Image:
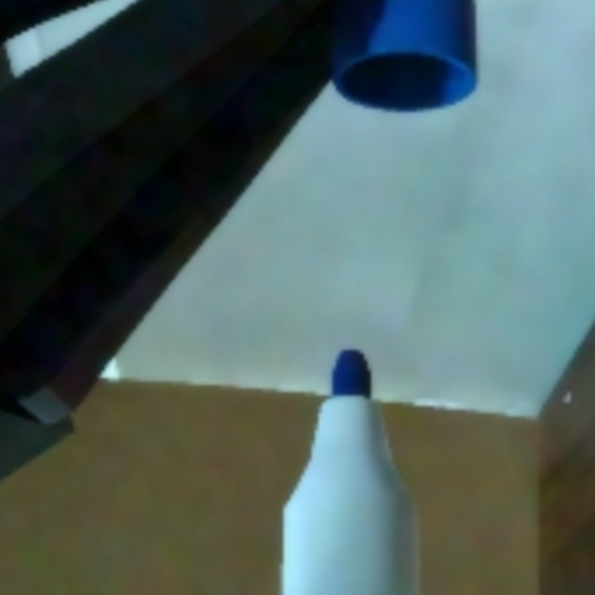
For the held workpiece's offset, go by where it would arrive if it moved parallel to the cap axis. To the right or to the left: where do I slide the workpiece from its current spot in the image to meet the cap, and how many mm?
To the right, 5 mm
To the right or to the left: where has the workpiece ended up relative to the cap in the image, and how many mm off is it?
To the left, 5 mm
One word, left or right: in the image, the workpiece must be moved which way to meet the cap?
right
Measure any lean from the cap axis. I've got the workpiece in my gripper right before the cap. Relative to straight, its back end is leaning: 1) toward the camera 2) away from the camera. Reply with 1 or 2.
1
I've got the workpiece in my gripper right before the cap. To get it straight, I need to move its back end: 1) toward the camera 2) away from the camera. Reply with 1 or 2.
2
